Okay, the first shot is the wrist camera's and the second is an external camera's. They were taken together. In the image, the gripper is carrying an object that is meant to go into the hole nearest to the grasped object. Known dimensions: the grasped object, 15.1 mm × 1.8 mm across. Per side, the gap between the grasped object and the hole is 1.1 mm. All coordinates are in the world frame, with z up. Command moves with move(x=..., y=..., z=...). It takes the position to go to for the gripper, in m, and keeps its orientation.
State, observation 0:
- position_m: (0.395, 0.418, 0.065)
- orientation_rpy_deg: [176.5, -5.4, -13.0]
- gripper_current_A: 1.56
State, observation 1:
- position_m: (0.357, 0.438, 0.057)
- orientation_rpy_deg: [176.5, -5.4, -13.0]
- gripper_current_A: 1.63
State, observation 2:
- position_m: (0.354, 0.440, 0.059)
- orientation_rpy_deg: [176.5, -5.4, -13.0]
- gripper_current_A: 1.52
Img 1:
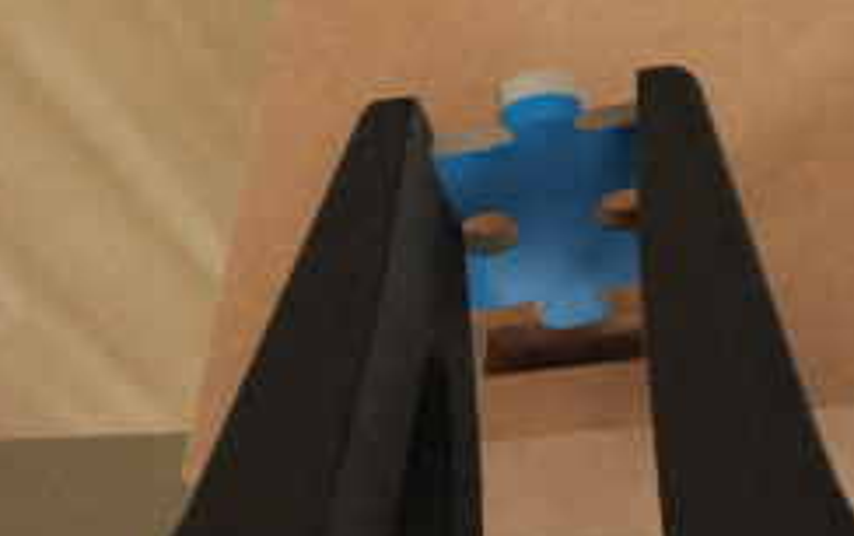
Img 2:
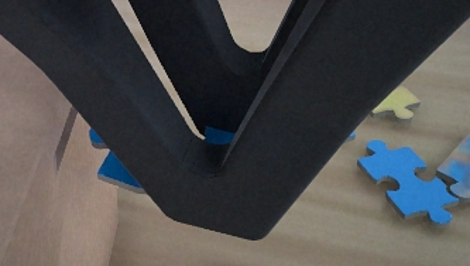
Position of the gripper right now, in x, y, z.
(0.354, 0.440, 0.059)

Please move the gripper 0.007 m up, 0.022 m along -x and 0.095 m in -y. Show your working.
Now at (0.354, 0.440, 0.059)
Move by (-0.022, -0.095, 0.007)
x: 0.354 - 0.022 = 0.332
y: 0.440 - 0.095 = 0.345
z: 0.059 + 0.007 = 0.066
Answer: move(x=0.332, y=0.345, z=0.066)
